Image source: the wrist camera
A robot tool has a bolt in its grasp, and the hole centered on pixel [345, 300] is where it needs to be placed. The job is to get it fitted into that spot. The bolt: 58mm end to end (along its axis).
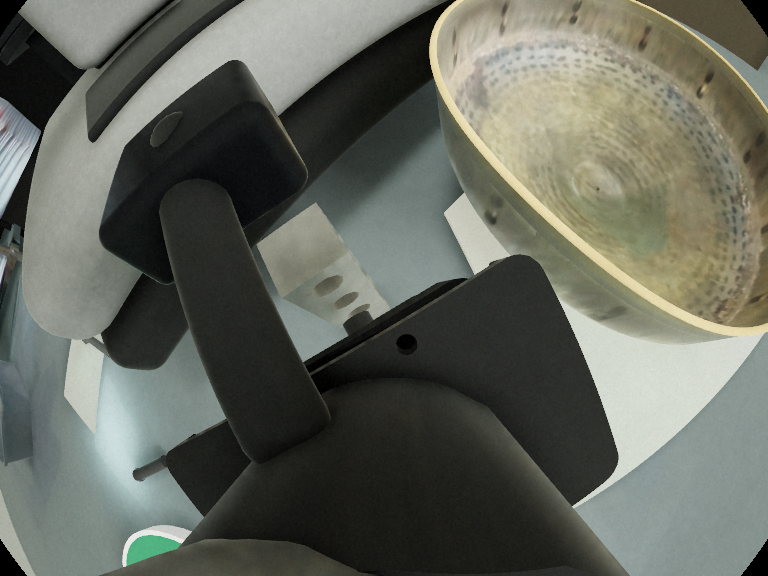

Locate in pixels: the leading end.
(355, 318)
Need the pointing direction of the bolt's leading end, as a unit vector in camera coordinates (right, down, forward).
[-0.51, -0.82, 0.28]
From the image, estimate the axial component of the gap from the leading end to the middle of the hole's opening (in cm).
1.6 cm
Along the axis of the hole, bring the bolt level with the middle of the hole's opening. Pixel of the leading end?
(341, 295)
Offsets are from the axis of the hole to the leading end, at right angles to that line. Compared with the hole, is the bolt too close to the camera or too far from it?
Too close
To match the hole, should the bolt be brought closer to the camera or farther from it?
Farther
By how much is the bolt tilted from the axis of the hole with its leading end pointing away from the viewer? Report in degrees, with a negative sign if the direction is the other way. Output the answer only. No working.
-3
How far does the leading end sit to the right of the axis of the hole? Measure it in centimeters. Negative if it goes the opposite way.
-0.1
